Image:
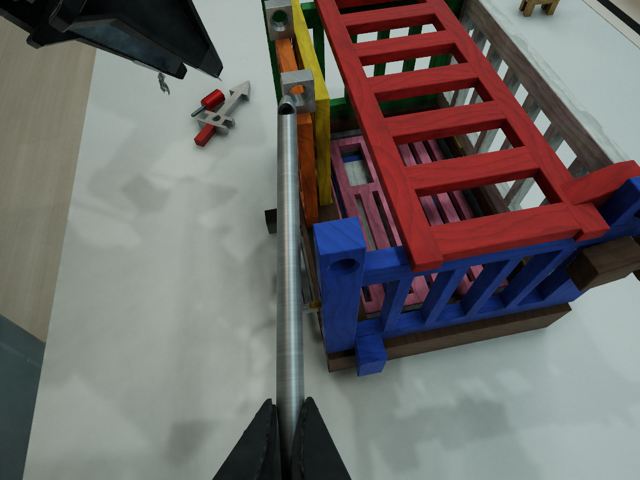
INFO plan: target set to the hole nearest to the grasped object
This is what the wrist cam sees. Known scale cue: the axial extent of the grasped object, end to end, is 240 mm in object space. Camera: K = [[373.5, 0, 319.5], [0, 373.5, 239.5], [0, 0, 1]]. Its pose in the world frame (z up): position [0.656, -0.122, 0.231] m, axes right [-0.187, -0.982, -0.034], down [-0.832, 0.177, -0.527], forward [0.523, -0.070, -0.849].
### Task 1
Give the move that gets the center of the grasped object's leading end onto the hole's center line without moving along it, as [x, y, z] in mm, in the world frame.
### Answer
[0.0, -6.3, -4.6]
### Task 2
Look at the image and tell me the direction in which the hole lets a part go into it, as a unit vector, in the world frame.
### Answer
[1.00, 0.00, -0.01]
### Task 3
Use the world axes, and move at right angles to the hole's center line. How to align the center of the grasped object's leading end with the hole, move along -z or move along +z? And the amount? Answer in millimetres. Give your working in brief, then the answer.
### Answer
Move right ≈ 5.8 mm, along [0.00, -0.99, 0.11]
Move farther from the camera ≈ 5.2 mm, along [-0.01, -0.11, -0.99]
z: 5.8 × 0.11 + 5.2 × -0.99 = -4.5 mm
Answer: 4.5 mm -z
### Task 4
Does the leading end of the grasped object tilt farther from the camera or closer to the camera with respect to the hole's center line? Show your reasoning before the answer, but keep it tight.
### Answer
Leading end at x=286, y=99
50 mm back along its center line: x=288, y=196
If it were straight, that would be at x=306, y=187
The difference has a component of 6.2 px farther from the camera
At about 1.8 px/mm, that's 6.2 / 1.8 = 3.4 mm
Its tail end leans asin(3.4 / 50) = 4° that way, so its leading end points closer to the camera
Answer: Closer
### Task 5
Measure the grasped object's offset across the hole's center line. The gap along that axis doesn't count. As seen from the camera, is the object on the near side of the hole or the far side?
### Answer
near
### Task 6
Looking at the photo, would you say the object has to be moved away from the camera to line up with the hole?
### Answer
Yes
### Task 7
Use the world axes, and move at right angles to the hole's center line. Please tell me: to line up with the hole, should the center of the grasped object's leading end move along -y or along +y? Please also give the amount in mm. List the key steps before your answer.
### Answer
Move right ≈ 5.8 mm, along [0.00, -0.99, 0.11]
Move farther from the camera ≈ 5.2 mm, along [-0.01, -0.11, -0.99]
y: 5.8 × -0.99 + 5.2 × -0.11 = -6.3 mm
Answer: 6.3 mm -y
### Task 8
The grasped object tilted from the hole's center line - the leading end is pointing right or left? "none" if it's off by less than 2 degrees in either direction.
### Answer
Right
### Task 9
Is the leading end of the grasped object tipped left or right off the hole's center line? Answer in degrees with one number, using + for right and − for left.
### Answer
+9
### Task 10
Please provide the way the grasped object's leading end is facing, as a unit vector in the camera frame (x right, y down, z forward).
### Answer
[-0.05, -0.89, 0.46]
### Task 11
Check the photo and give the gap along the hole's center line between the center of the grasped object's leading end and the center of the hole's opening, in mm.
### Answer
7.4
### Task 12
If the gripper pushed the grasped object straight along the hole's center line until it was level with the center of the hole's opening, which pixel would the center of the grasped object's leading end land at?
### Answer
x=284, y=88
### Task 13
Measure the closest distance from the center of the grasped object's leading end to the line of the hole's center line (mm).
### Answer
7.8
